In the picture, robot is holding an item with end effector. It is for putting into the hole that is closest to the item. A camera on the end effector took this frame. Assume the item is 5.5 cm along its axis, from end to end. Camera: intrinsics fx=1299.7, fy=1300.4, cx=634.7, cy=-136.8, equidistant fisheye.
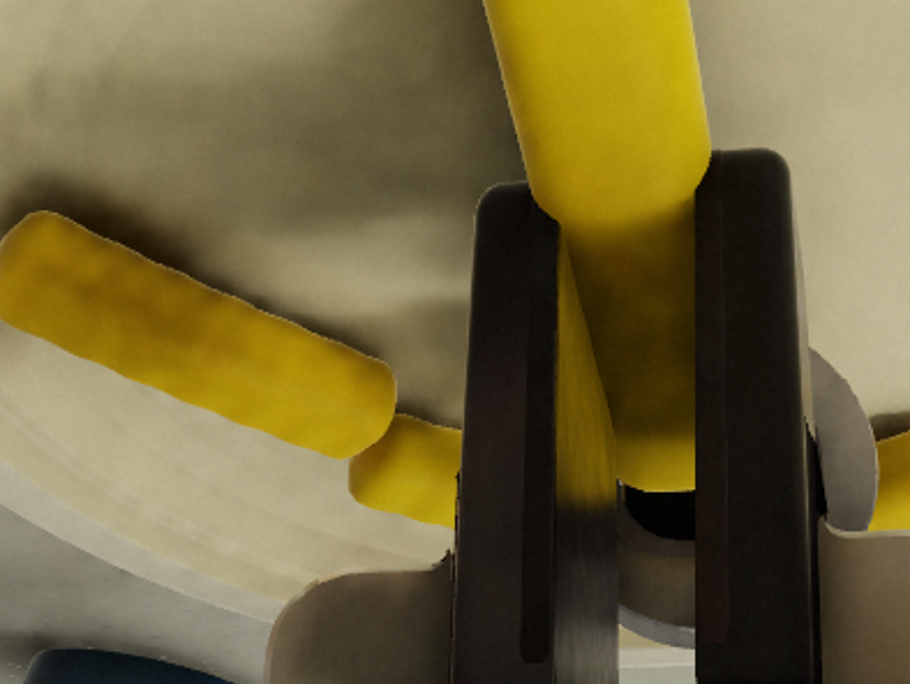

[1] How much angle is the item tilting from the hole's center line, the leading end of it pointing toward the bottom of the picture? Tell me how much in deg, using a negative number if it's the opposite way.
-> +24
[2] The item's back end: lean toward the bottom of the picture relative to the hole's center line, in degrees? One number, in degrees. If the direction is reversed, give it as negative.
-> -24
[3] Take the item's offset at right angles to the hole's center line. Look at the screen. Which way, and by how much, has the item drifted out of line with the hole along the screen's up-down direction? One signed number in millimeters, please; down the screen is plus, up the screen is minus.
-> +0.7 mm
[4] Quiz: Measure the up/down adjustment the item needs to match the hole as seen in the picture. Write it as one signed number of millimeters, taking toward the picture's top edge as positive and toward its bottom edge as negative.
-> +0.7 mm
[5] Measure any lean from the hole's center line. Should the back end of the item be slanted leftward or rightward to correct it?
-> It should be slanted rightward.
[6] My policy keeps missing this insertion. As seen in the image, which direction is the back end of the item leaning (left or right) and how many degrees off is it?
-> Left, 7 degrees
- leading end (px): x=684, y=463
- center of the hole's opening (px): x=710, y=468
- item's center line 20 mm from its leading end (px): x=649, y=300
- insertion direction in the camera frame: [0.03, 0.64, 0.76]
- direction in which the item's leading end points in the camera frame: [0.15, 0.89, 0.42]
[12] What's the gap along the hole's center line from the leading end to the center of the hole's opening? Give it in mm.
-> Can't tell exactly when looking along the axis: roughly 2 to 15 mm. A side view would settle it.
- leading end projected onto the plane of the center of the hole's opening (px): x=683, y=476
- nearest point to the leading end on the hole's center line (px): x=712, y=455
